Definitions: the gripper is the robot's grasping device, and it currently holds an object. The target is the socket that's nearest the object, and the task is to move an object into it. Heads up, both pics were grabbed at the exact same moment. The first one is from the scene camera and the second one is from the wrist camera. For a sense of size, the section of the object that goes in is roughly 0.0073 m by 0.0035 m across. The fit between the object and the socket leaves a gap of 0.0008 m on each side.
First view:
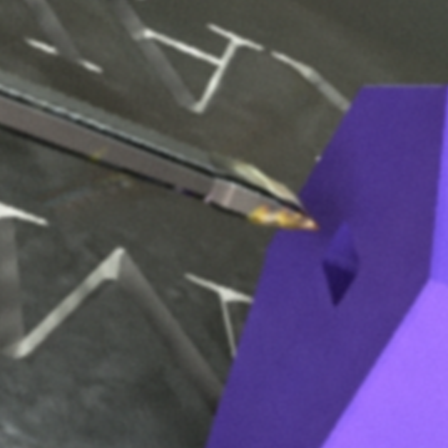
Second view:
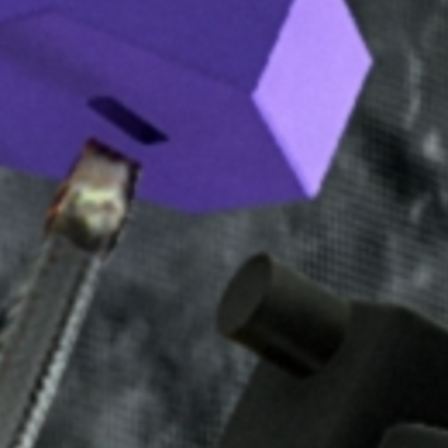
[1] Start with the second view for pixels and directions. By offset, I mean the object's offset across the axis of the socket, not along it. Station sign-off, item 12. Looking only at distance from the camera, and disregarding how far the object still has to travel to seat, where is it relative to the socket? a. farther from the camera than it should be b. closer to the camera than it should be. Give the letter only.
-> b
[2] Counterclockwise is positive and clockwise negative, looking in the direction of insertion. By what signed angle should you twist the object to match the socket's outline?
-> -10.1°
